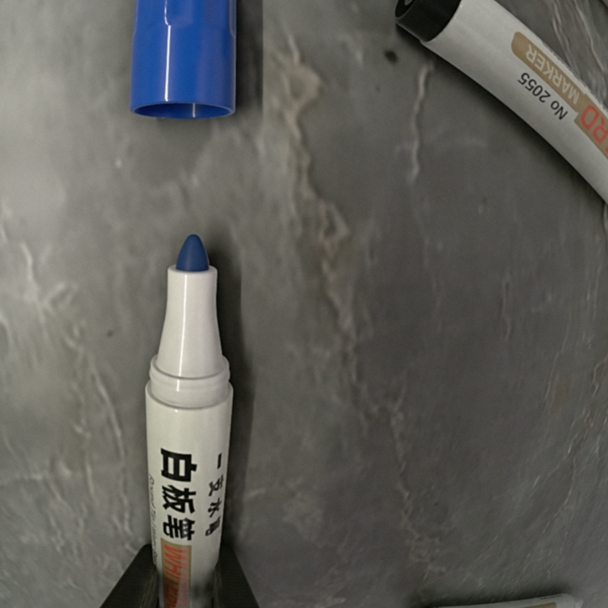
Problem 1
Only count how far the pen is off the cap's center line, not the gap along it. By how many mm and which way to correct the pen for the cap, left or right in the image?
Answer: 1.8 mm left
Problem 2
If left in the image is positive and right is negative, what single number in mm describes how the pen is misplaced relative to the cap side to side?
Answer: -1.8 mm
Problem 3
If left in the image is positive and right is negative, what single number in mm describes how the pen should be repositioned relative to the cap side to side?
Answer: +1.8 mm
